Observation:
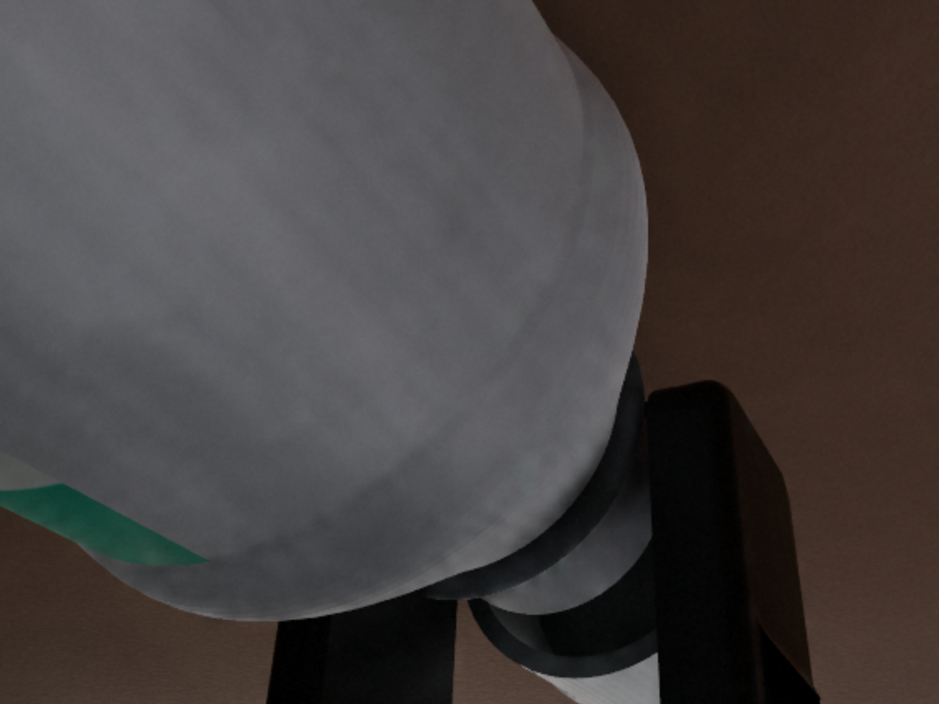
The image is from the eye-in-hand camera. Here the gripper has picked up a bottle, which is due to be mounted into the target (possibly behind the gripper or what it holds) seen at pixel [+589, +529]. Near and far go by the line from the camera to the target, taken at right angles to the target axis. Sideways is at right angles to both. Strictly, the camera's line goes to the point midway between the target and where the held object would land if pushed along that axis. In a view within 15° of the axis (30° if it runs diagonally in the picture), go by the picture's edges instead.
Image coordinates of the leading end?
[554, 498]
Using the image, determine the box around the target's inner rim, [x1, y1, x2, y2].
[477, 415, 712, 657]
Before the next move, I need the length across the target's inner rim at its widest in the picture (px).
256 px
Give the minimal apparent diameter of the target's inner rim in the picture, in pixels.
214 px
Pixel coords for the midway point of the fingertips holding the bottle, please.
[526, 459]
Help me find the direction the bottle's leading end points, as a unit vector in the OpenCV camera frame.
[0.46, 0.50, 0.73]
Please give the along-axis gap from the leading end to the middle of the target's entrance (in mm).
5.1 mm
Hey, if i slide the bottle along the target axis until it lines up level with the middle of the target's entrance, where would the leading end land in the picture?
[576, 518]
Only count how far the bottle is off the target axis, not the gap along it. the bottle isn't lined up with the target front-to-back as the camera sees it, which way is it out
back, away from the camera
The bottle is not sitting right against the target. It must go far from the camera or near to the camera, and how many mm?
Near to the camera, by 2.0 mm.
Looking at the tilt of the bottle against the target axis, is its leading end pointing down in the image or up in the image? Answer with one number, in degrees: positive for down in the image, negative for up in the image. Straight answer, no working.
+0.2
